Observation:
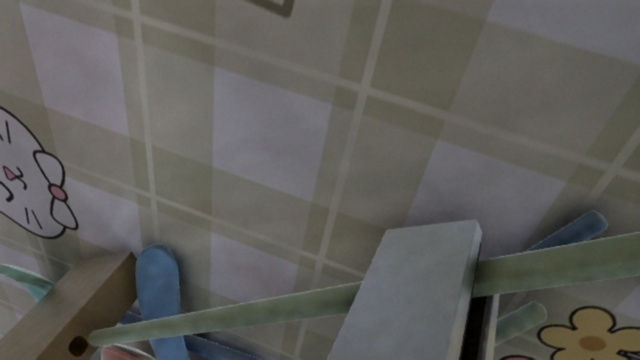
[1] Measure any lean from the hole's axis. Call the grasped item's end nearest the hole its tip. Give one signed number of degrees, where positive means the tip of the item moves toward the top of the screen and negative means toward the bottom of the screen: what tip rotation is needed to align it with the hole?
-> 3.7
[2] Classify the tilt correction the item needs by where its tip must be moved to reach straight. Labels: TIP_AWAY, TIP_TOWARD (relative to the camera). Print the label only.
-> TIP_AWAY
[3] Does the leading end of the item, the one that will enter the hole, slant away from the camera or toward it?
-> toward
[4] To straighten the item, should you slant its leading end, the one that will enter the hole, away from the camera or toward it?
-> away
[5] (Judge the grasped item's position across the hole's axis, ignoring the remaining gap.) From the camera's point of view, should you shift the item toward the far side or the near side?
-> The near side
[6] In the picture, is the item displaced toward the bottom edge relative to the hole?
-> No
